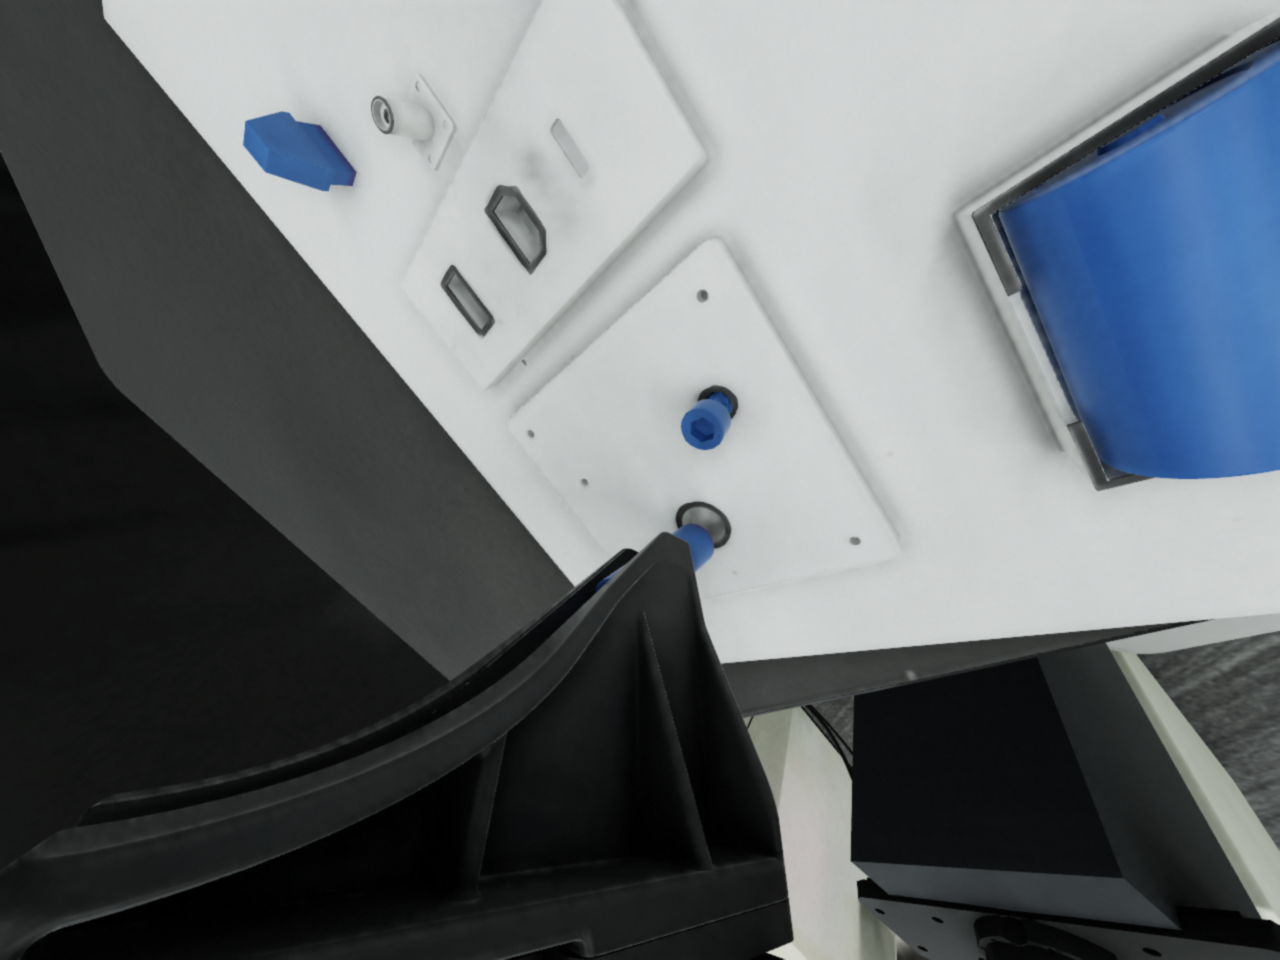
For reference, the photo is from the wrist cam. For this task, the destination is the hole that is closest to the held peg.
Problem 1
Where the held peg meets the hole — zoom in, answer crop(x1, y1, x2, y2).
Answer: crop(640, 490, 740, 590)
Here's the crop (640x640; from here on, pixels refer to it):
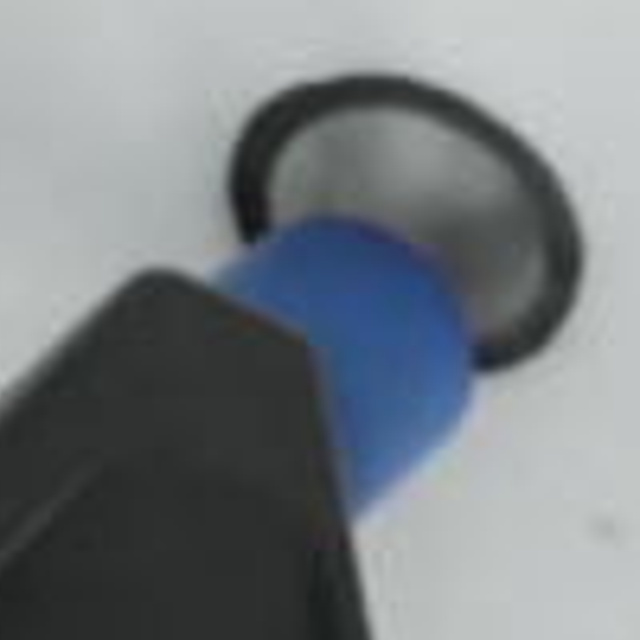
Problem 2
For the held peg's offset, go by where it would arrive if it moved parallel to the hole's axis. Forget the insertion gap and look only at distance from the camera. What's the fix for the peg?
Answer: Move it toward the camera.
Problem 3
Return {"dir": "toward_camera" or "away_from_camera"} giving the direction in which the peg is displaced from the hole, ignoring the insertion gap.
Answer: {"dir": "away_from_camera"}
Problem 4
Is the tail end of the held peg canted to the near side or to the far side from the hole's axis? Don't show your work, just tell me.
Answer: Near side
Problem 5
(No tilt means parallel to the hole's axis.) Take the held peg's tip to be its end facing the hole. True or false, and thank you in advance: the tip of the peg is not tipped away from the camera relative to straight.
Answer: False
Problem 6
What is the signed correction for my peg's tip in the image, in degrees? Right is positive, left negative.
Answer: -14°
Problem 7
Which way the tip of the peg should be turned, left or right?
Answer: It should be turned to the left.
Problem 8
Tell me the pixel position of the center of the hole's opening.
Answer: x=403, y=229
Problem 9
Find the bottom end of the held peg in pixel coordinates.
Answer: x=354, y=339
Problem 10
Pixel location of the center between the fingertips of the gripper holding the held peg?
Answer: x=79, y=359
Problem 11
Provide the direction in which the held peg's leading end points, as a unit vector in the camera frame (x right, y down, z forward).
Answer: [0.57, -0.23, 0.79]
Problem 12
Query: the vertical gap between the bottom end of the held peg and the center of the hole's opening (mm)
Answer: 5.2 mm
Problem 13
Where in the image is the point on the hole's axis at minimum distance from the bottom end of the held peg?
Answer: x=376, y=281
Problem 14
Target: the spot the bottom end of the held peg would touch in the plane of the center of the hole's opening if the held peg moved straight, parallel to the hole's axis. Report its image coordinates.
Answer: x=382, y=286
